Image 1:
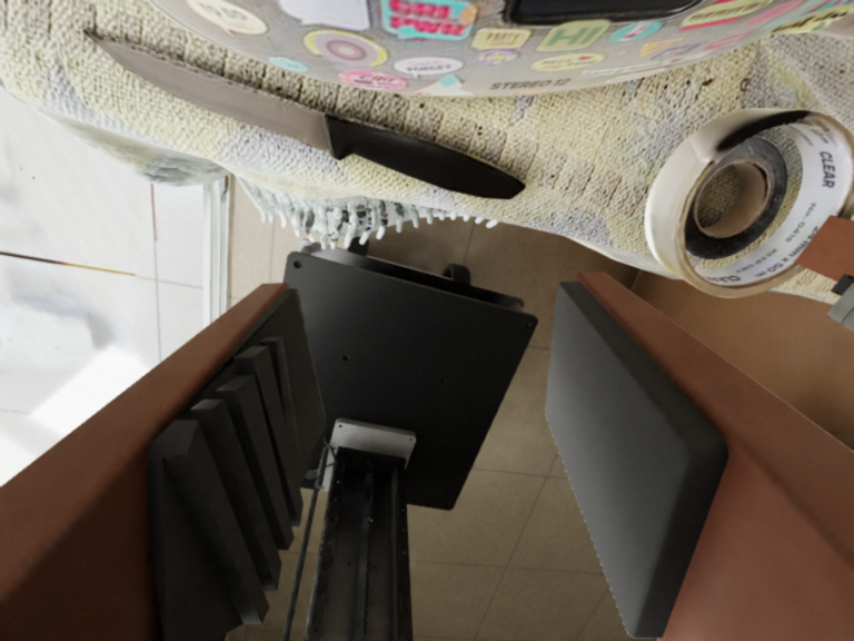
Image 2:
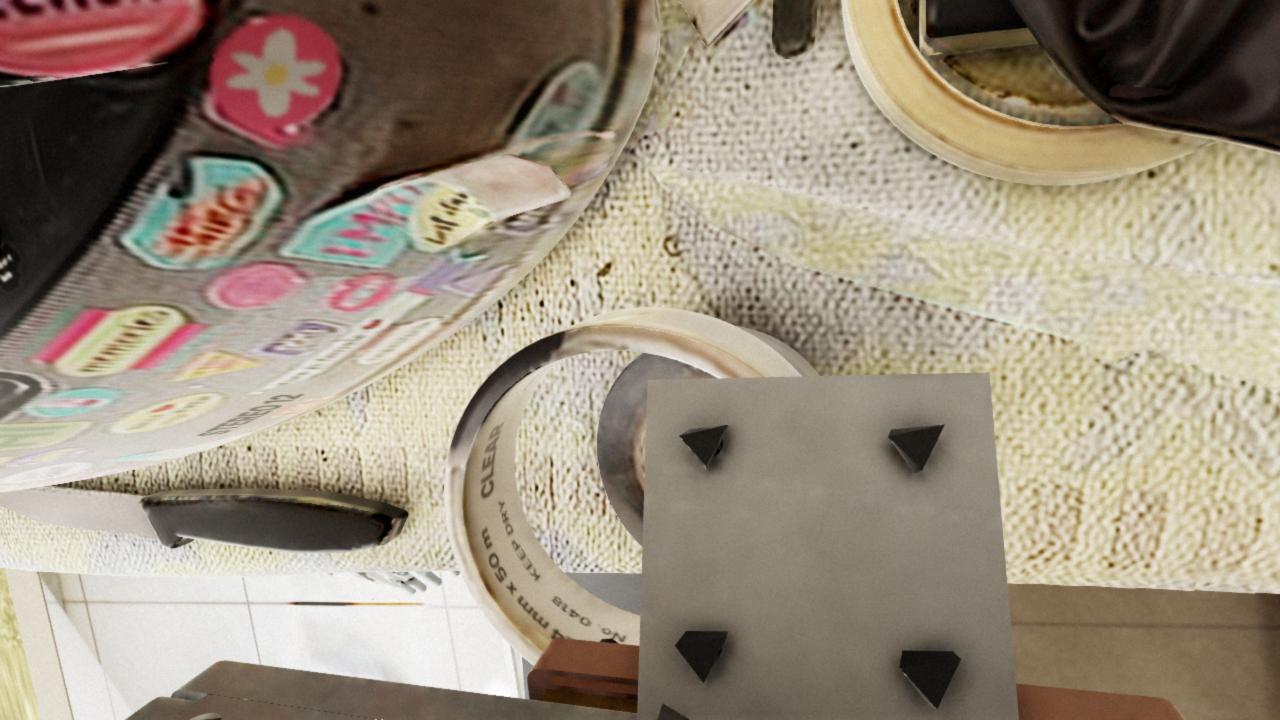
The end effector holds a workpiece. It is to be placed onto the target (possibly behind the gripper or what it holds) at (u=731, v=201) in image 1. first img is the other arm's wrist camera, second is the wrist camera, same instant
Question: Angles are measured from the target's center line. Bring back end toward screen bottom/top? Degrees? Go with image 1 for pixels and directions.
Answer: Toward screen top, 3°
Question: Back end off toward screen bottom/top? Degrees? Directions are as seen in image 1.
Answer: Toward screen bottom, 3°
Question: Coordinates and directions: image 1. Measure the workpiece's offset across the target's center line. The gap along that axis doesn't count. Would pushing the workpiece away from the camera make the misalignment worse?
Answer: No
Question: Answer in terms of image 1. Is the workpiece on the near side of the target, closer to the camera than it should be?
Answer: Yes
